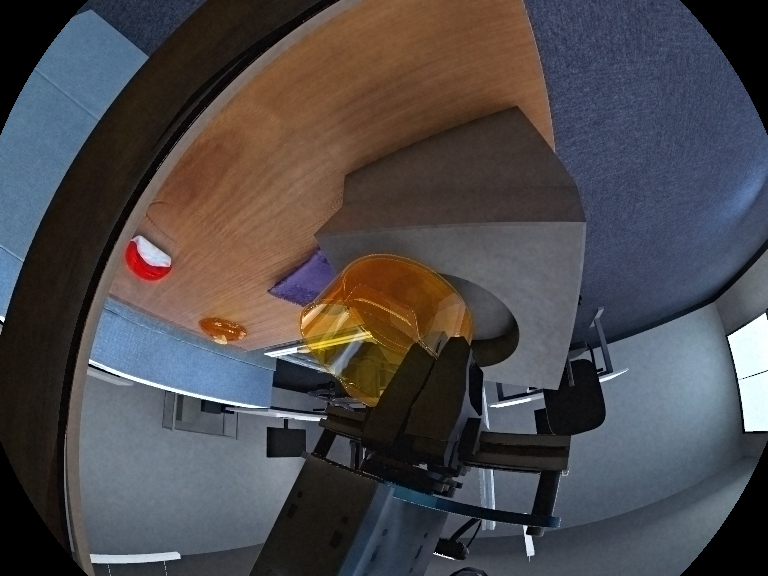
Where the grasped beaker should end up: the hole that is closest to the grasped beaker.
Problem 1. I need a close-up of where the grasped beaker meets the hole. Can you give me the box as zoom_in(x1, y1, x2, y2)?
zoom_in(300, 140, 620, 460)
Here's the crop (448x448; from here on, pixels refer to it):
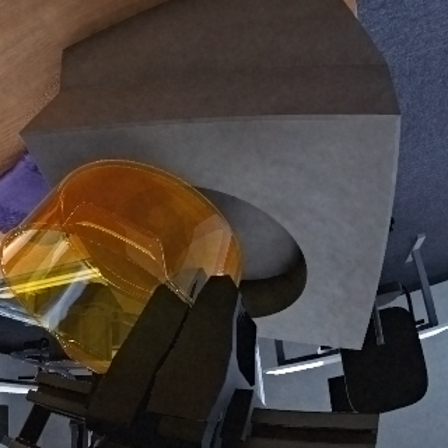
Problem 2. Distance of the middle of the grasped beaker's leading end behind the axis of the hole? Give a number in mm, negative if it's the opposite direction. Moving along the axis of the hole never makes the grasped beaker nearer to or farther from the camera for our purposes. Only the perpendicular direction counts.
-2.8
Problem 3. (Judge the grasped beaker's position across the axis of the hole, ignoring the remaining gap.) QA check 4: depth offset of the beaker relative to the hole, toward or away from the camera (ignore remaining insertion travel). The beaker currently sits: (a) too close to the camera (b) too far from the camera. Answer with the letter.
a
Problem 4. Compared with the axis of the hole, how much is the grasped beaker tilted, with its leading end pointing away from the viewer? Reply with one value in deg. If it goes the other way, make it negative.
4
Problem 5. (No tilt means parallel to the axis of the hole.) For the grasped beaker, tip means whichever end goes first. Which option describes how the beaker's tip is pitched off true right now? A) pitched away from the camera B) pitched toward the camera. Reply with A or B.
A
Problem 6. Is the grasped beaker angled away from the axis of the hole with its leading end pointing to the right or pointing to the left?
right
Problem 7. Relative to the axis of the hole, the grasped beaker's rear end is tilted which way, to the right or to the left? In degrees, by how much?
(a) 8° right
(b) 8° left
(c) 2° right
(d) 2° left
d
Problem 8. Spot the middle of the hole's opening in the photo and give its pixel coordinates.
x=205, y=263
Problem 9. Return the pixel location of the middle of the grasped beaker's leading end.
x=144, y=242
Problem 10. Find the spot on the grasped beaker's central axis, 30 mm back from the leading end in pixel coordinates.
x=109, y=299
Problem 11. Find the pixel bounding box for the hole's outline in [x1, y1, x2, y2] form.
[113, 185, 307, 318]
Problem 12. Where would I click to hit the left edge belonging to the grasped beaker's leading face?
x=59, y=200
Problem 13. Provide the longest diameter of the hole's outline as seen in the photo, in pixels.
202 px
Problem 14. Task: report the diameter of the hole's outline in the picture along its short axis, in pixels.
120 px
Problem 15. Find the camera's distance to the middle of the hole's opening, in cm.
16.3 cm
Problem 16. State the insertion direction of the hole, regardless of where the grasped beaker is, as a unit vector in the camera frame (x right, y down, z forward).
[0.42, -0.69, 0.59]
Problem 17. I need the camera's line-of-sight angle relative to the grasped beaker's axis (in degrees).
52°
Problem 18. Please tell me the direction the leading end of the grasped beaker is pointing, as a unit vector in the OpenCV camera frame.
[0.45, -0.62, 0.64]
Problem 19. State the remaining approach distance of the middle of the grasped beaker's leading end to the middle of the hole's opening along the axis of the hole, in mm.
4.7 mm
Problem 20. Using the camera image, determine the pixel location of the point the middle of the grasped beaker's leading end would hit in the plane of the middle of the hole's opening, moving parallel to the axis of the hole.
x=149, y=233
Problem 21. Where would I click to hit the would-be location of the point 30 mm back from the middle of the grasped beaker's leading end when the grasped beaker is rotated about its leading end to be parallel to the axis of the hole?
x=112, y=304
